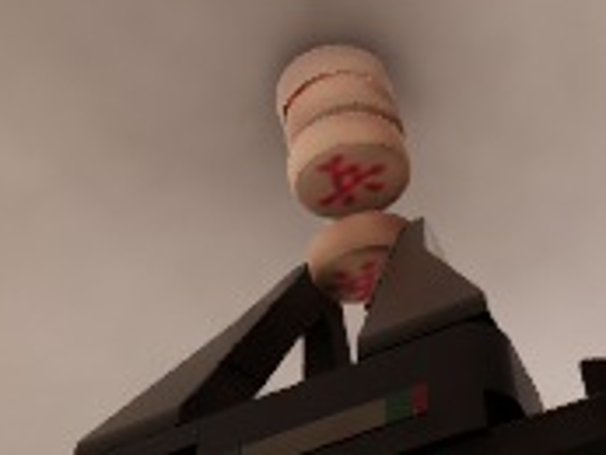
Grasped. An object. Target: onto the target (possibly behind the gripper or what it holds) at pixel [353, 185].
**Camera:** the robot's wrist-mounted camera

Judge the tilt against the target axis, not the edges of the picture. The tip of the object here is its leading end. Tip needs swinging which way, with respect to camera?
Away from the camera.

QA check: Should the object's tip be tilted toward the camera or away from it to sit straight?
The tip should be tilted 5° away from the camera.

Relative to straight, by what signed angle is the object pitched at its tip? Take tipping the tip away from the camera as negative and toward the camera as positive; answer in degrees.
+5°

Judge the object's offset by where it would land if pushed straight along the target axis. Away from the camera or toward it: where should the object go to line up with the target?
Toward it

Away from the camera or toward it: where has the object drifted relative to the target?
Away from it
